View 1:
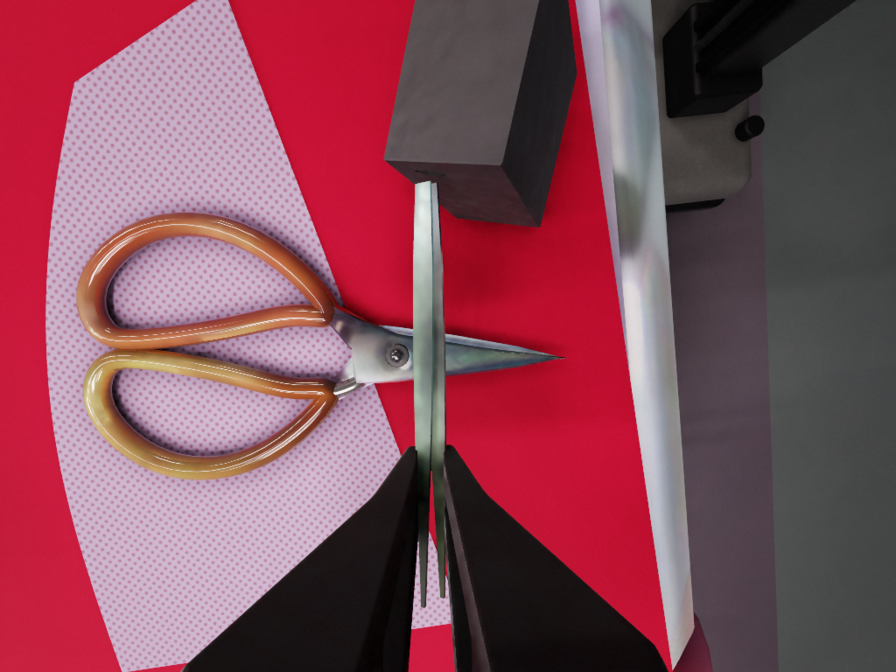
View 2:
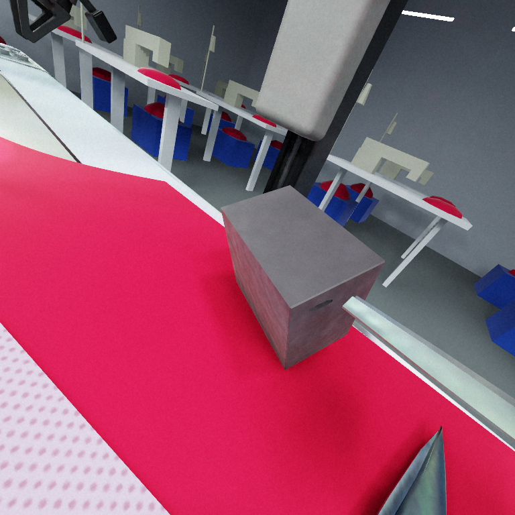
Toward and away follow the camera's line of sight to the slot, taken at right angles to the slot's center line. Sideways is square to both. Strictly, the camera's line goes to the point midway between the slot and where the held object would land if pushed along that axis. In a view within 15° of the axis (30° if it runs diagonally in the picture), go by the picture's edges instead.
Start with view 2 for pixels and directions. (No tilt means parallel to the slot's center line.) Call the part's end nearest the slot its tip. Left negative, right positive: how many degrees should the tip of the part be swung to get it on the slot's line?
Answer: 12.6°
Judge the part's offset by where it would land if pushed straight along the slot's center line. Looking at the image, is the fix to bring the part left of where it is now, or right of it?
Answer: The fix is to bring it left.
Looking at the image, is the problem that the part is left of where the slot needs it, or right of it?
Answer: It's right of it.
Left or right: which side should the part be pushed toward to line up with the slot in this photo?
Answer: left
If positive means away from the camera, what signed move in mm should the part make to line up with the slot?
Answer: +5 mm
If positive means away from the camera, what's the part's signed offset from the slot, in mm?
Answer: -5 mm
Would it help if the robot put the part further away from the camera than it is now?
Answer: Yes
